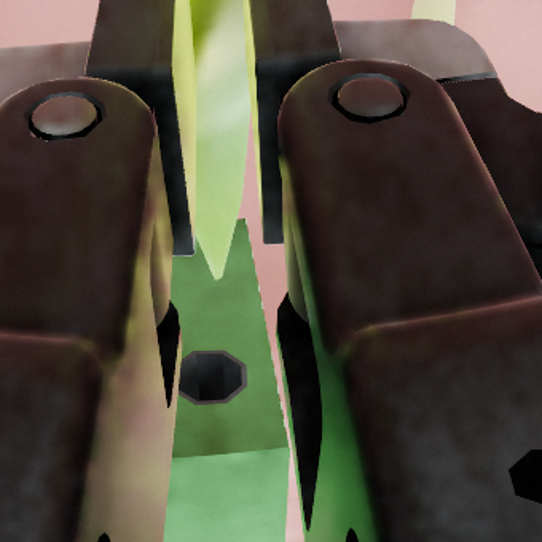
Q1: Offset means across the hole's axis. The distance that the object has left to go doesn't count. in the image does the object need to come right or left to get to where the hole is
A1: left
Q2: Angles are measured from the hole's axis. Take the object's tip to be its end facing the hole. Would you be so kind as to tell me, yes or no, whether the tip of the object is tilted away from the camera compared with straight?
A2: Yes
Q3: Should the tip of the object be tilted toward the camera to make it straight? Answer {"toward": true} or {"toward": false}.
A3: {"toward": true}
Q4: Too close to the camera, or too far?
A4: Too close.
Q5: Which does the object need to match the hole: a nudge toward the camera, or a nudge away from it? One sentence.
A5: It needs a nudge away from the camera.
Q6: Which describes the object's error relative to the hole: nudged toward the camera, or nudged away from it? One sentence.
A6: It's nudged toward the camera.
